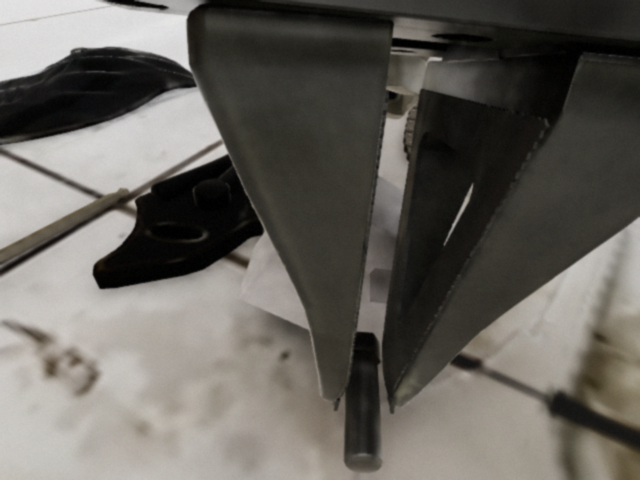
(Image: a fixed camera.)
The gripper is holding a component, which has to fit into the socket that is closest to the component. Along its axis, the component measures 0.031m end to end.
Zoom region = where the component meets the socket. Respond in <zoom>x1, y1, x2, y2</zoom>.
<zoom>210, 200, 490, 480</zoom>
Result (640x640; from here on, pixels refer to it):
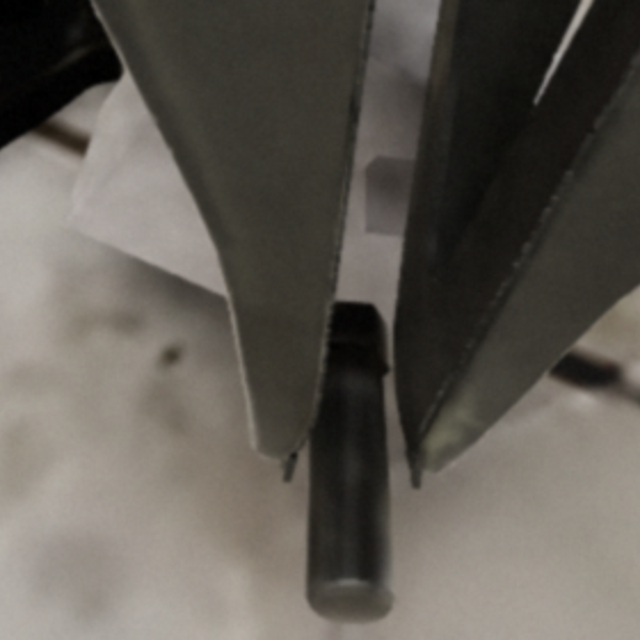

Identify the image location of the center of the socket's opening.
[405, 199]

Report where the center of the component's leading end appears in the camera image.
[344, 323]

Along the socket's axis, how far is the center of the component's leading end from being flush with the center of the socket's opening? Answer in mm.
16.8 mm

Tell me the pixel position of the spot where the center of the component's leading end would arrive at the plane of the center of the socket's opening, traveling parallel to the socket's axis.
[346, 215]

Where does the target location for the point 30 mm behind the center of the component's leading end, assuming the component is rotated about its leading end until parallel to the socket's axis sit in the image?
[340, 598]

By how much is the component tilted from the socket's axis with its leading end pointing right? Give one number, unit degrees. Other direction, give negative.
-2

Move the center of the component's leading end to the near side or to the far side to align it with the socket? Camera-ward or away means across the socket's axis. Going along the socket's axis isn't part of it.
near side

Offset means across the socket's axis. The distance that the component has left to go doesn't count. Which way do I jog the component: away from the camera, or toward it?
toward

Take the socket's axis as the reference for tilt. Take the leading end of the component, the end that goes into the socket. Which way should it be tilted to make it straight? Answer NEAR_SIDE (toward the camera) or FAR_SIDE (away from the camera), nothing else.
NEAR_SIDE

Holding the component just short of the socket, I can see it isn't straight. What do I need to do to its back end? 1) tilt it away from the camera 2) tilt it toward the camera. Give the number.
1

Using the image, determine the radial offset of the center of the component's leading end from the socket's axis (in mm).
8.3 mm
